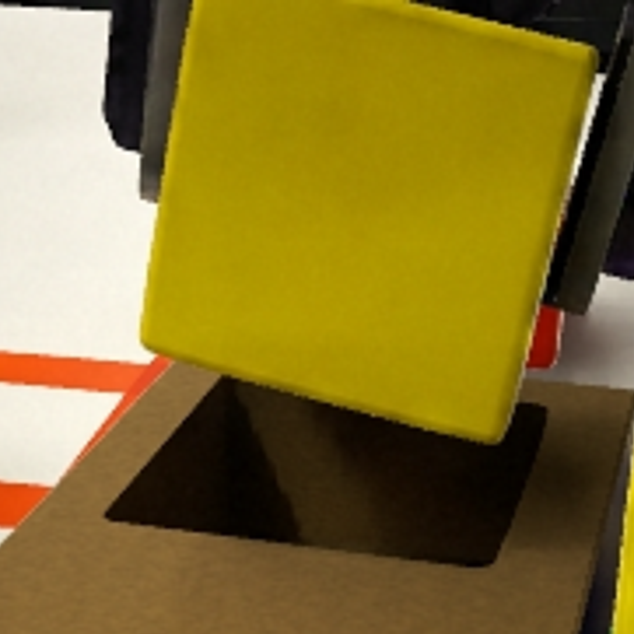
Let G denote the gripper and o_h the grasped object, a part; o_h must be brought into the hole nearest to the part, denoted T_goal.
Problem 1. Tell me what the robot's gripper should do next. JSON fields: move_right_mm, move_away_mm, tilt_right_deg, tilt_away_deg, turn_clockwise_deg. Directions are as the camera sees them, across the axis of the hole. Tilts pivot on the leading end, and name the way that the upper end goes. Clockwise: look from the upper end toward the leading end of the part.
{"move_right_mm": -0.4, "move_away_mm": -0.7, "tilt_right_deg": -13, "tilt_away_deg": -9, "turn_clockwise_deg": 4}
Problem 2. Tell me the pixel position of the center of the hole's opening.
[343, 458]
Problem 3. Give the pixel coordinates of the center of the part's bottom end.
[346, 366]
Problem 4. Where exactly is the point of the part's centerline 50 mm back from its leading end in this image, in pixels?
[431, 7]
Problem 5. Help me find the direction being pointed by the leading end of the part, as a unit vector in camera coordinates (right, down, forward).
[-0.23, 0.91, 0.34]
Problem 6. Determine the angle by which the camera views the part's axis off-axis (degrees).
77.1°
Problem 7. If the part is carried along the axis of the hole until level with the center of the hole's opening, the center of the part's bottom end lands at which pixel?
[346, 456]
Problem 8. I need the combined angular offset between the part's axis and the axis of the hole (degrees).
16.1°
